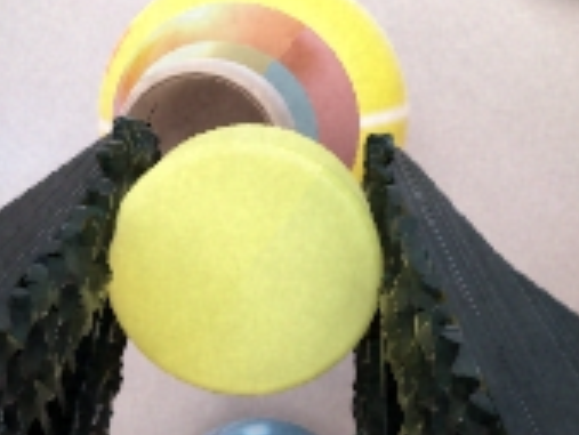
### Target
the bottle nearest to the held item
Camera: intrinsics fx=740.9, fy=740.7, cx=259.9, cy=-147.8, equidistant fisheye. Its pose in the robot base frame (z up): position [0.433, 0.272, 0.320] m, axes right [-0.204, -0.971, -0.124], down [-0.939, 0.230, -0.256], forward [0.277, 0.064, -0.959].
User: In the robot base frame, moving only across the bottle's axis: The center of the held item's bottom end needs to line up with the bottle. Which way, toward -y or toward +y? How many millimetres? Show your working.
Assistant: Move to the right ≈ -9.3 mm, along [-0.21, -0.98, 0.00]
Move toward the bottom of the picture ≈ -9.7 mm, along [-0.98, 0.21, 0.00]
y: -9.3 × -0.98 + -9.7 × 0.21 = 7.1 mm
Final answer: +y, 7.1 mm
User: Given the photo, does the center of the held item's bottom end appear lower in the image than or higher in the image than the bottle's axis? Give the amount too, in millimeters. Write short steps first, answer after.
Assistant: Leading end at (251, 241), bottle at (196, 153)
Gap along the axis ≈ 11.5 mm
Pushed straight on, it lands at (262, 221)
Its miss has a component of 65.4 px toward the bottom of the picture
Scale that way ≈ 6.77 px/mm
Offset = 65.4 / 6.77 = 9.7 mm
Final answer: Lower, 9.7 mm
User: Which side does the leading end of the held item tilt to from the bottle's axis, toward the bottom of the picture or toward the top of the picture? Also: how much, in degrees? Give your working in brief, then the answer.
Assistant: Leading end at (251, 241)
10 mm back along its center line: (245, 261)
If it were straight, that would be at (239, 263)
The difference has a component of 2.4 px toward the top of the picture
At about 8.14 px/mm, that's 2.4 / 8.14 = 0.3 mm
Its rear end leans asin(0.3 / 10) = 2° that way, so its leading end points toward the bottom of the picture
Final answer: Down, 2°
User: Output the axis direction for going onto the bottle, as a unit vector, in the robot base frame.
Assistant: [0.00, 0.00, -1.00]
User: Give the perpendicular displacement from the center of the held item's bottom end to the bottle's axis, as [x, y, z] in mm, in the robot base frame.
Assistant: [11.4, 7.2, 0.0]
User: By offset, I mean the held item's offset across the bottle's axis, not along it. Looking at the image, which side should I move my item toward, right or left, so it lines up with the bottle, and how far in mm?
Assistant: Left, 9.3 mm
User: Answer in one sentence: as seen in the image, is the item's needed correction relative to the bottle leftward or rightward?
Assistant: Its needed correction is leftward.
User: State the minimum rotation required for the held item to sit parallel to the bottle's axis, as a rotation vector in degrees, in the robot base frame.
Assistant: [-4, -1, 0]
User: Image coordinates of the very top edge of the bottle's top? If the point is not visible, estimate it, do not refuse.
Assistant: (197, 66)
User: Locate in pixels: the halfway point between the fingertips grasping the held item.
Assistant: (257, 169)
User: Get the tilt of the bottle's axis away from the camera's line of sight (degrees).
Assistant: 15°
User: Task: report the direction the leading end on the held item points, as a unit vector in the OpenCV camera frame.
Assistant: [0.06, 0.29, 0.96]
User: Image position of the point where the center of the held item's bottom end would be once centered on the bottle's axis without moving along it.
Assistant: (178, 165)
